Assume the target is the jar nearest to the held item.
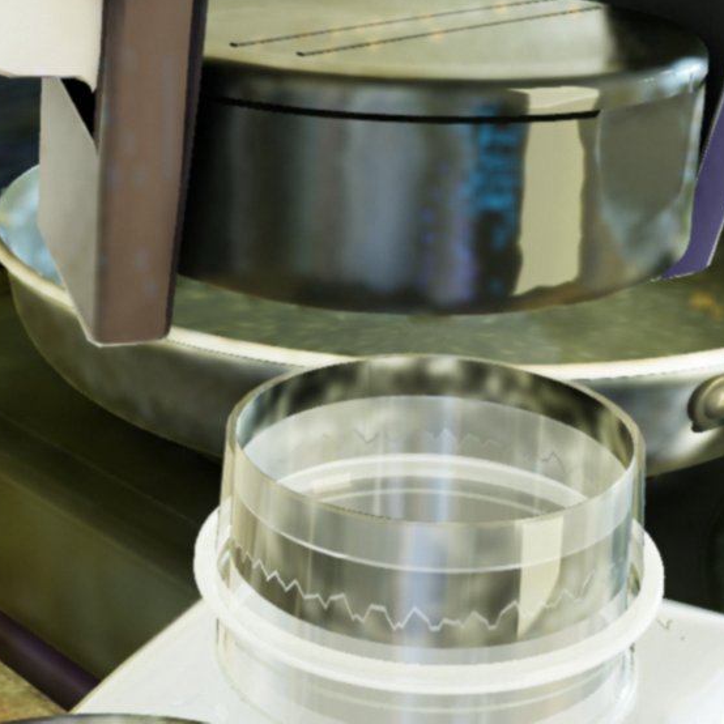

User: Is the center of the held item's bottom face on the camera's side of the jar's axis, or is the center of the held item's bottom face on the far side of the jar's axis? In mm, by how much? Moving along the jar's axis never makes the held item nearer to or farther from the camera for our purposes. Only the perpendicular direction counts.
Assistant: 19 mm to the camera's side
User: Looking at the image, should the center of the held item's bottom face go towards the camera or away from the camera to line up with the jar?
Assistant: Away
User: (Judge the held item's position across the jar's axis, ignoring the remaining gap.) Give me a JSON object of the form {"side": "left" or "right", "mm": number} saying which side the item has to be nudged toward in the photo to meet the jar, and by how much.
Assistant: {"side": "right", "mm": 4}
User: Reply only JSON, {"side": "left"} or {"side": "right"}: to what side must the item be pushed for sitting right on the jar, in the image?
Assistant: {"side": "right"}
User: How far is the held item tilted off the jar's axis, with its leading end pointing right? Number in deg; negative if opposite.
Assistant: 0.4
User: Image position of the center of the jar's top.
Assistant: (435, 429)
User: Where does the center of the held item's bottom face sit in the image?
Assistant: (405, 221)
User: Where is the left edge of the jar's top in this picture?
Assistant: (224, 419)
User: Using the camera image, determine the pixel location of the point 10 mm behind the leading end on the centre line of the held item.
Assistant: (409, 120)
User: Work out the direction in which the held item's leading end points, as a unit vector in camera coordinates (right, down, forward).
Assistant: [-0.04, 0.94, 0.34]
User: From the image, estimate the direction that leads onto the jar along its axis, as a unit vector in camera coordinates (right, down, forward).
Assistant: [-0.04, 0.94, 0.33]
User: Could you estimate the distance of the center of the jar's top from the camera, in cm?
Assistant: 17.5 cm
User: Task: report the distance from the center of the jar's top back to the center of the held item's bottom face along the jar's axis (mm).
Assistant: 30
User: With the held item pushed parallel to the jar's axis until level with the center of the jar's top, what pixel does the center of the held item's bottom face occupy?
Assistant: (393, 500)
